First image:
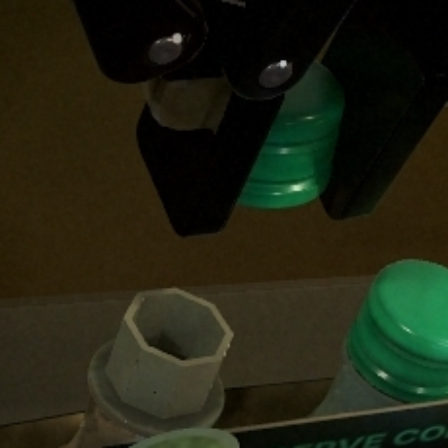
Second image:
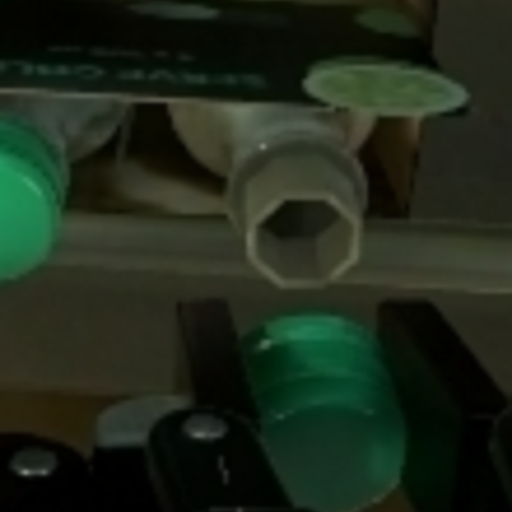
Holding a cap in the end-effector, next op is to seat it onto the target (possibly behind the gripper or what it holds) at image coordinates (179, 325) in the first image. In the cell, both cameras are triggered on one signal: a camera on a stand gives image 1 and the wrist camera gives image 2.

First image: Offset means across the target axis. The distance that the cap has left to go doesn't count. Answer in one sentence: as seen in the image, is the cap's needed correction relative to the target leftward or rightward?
Its needed correction is leftward.
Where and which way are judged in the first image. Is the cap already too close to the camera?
No
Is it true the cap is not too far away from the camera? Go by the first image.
No
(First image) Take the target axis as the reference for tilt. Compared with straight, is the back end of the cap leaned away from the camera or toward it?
Away from the camera
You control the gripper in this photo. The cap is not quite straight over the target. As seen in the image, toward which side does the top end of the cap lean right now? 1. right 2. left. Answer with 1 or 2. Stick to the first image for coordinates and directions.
2
